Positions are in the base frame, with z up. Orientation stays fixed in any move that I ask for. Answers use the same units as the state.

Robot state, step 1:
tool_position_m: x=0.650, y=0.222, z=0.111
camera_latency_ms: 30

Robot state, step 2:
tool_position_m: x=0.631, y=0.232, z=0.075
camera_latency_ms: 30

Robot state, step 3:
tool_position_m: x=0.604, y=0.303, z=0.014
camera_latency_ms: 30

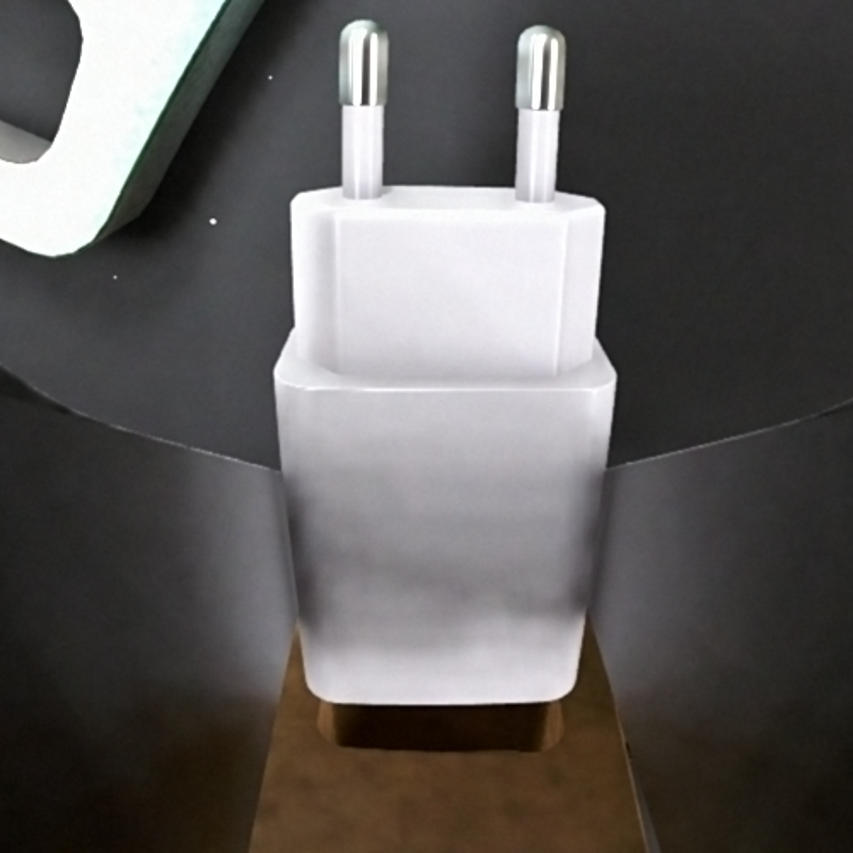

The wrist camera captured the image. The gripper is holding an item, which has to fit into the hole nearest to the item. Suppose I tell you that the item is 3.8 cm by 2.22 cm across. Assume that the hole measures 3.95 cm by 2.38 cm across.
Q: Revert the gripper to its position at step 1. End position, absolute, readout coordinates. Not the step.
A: x=0.650, y=0.222, z=0.111
